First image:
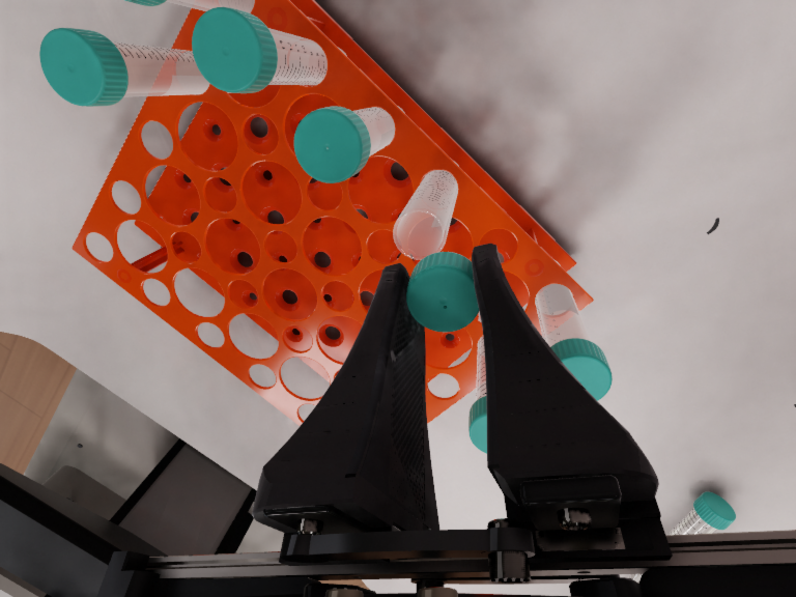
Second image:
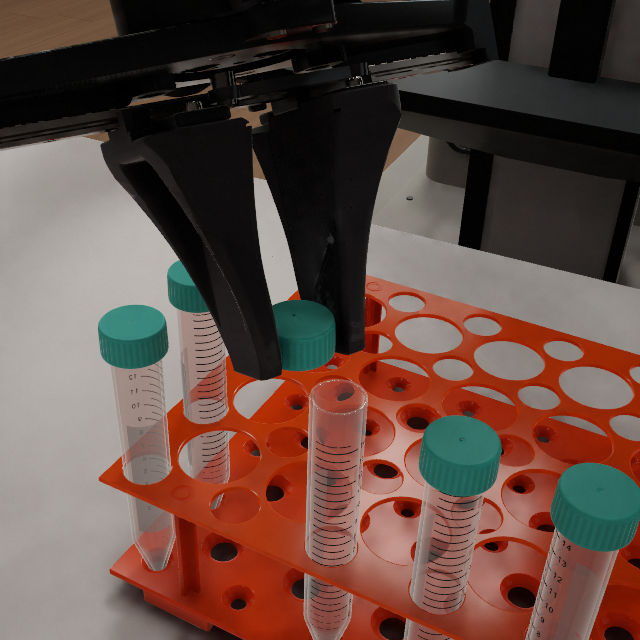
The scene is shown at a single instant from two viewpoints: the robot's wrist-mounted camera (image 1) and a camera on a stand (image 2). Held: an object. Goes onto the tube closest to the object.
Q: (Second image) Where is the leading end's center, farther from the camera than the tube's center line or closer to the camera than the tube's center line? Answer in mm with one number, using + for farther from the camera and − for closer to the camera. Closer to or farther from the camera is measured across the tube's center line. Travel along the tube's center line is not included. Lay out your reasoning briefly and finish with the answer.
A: The second image: leading end at [297, 349], tube at [338, 397]
The first image: leading end at [445, 285], tube at [419, 234]
Let g be the gap along the axis, d the offset away from the second image's camera, and s the offset to the right in the second image
s ≈ -12.2 mm
In the second image it looks 12.9 mm out along the axis: 0.78 g + 0.63 d + 0.02 s = 12.9
In the first image it looks 10.4 mm out along the axis: 0.33 g + 0.94 d + 0.12 s = 10.4
Solving: g = 9.3 mm, d = 9.4 mm
Answer: +9.4

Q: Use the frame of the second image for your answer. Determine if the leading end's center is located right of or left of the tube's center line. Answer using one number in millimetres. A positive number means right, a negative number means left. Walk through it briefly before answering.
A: Leading end at [297, 349], tube at [338, 397]
Gap along the axis ≈ 9.4 mm
Pushed straight on, it lands at [297, 375]
Its miss has a component of 42.2 px left
Scale that way ≈ 3.47 px/mm
Offset = 42.2 / 3.47 = 12.2 mm
Answer: -12.2
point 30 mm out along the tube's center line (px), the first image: [403, 271]
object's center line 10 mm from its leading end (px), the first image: [443, 299]
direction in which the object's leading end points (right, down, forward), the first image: [0.16, -0.44, 0.88]
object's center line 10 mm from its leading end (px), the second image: [297, 320]
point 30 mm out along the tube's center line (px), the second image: [343, 308]
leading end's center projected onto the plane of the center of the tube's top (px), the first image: [448, 273]

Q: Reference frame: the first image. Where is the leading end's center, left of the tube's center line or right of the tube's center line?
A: right

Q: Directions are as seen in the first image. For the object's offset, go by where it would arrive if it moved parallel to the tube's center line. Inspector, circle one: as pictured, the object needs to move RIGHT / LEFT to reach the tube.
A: Left
